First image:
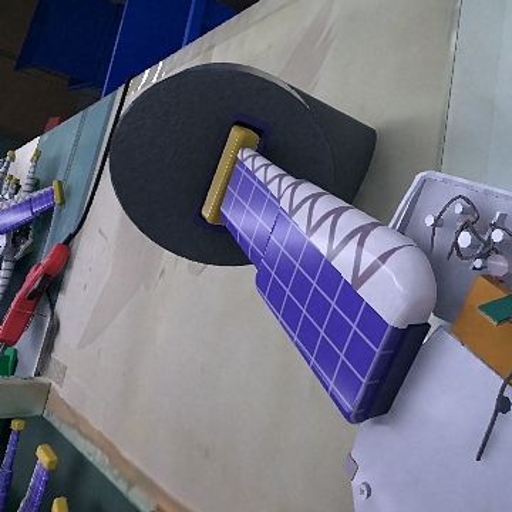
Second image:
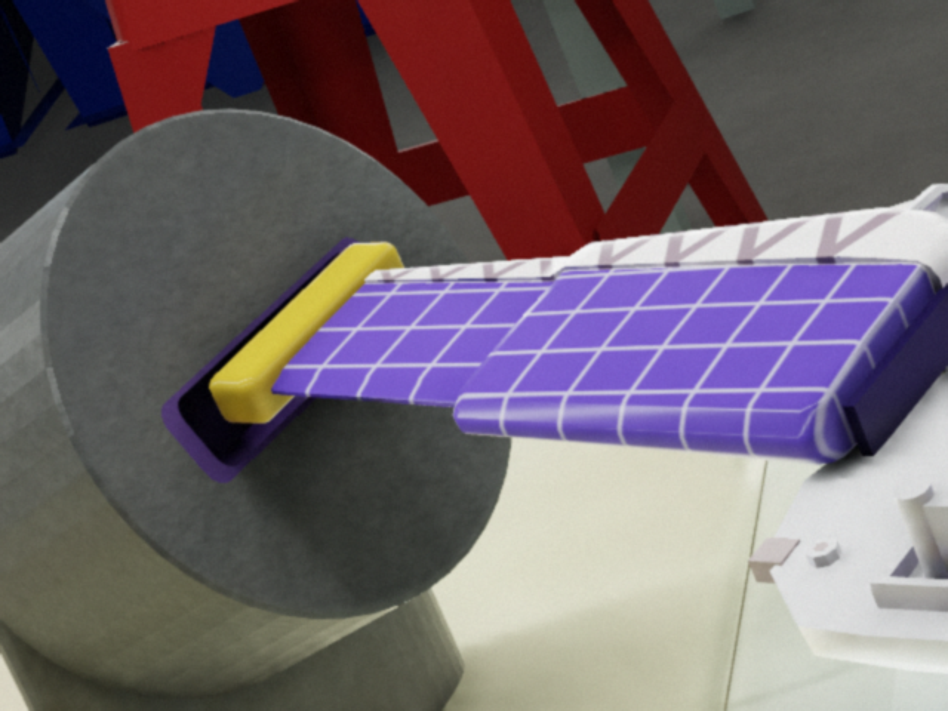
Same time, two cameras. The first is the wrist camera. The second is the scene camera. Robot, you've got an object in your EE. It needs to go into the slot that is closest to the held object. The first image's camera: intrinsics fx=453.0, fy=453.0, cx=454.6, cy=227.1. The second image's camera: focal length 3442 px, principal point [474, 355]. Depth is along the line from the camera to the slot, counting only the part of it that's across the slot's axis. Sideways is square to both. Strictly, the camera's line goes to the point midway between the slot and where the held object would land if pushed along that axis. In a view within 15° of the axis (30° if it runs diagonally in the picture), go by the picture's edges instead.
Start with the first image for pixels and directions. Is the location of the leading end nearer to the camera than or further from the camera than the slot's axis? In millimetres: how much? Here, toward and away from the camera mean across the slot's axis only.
nearer, 2 mm
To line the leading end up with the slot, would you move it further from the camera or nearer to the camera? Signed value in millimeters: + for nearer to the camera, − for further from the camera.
-2
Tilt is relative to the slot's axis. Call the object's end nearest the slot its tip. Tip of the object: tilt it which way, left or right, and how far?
24° to the right
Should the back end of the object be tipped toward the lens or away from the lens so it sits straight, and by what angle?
Toward the lens, 4°
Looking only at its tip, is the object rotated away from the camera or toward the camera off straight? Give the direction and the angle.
Toward the camera, 4°
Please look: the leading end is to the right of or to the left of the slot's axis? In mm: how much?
left, 3 mm
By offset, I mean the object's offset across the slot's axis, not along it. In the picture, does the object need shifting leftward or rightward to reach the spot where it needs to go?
It needs shifting rightward.
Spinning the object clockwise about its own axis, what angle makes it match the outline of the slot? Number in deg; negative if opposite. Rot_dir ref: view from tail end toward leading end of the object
1
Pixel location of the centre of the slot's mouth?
[232, 175]
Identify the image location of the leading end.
[225, 171]
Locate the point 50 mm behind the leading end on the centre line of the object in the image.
[281, 226]
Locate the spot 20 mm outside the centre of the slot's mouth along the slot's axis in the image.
[230, 189]
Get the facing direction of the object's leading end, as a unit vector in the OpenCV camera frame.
[-0.68, -0.45, 0.57]
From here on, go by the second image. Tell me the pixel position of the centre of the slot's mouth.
[287, 357]
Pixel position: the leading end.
[287, 331]
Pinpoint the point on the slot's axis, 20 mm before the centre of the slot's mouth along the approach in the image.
[352, 311]
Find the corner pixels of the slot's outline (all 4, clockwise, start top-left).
[171, 405], [343, 246], [397, 311], [229, 473]
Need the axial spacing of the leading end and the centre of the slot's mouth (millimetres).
3 mm
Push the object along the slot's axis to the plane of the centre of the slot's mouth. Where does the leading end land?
[278, 337]
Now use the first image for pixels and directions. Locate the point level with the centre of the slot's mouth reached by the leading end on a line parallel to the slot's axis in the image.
[225, 169]
